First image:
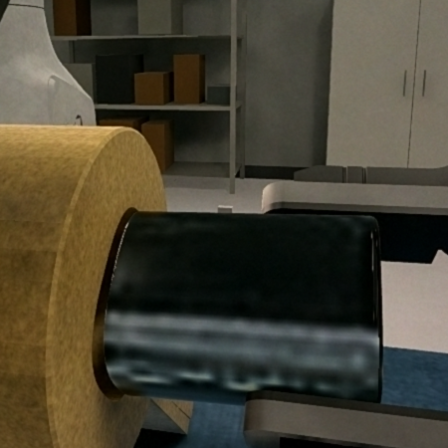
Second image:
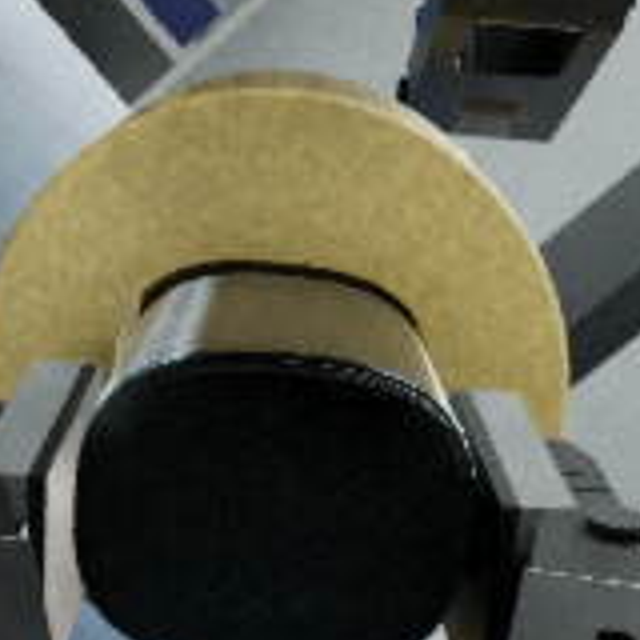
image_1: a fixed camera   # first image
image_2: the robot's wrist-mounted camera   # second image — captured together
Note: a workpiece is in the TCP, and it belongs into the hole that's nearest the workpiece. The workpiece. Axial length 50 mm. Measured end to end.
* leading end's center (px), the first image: (135, 301)
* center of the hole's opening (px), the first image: (126, 302)
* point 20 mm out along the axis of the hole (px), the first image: (218, 310)
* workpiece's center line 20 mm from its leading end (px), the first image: (227, 306)
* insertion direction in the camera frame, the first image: [-0.97, -0.04, 0.23]
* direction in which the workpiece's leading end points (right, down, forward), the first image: [-0.97, -0.01, 0.26]
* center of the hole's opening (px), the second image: (271, 395)
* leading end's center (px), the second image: (275, 401)
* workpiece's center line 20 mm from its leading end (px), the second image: (274, 441)
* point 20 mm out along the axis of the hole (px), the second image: (267, 441)
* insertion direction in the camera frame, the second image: [-0.02, -0.31, 0.95]
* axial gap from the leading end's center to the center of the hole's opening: 1.9 mm
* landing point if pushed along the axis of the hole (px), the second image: (275, 397)
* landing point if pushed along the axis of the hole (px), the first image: (127, 300)

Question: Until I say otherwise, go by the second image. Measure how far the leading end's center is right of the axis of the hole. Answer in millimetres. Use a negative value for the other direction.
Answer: 0.5

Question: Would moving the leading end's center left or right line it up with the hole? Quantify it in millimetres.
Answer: 0.5 mm left

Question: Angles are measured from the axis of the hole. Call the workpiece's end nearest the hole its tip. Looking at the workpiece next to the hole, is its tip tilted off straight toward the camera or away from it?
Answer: Its tip is tilted off away from the camera.

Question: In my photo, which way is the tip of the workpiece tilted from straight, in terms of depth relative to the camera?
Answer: Away from the camera

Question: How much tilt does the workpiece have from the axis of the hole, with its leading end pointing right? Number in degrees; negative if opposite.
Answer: -1
